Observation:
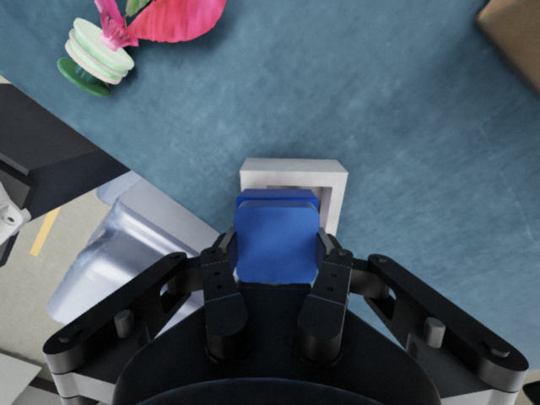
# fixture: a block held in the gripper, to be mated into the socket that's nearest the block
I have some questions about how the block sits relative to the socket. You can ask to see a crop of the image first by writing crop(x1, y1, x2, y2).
crop(160, 110, 370, 320)
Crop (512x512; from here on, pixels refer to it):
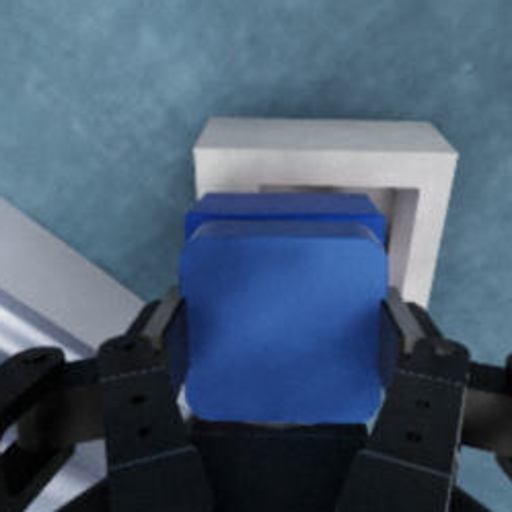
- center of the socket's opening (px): (330, 256)
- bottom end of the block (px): (284, 270)
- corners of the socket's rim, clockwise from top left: (253, 183), (420, 187), (397, 319), (254, 315)
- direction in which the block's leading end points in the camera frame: [0.05, -0.24, 0.97]
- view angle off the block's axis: 19°
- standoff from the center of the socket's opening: 12 mm
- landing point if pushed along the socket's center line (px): (285, 255)
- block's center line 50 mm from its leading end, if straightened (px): (283, 357)
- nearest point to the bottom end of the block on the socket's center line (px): (333, 271)

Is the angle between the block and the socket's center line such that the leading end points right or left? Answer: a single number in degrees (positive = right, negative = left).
-1

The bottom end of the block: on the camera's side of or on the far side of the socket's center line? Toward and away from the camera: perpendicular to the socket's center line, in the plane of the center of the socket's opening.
camera's side

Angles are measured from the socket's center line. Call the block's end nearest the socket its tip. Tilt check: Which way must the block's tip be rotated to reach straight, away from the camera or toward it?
The tip must be rotated 14° toward the camera.

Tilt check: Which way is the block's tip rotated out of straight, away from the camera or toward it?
The tip is rotated 14° away from the camera.
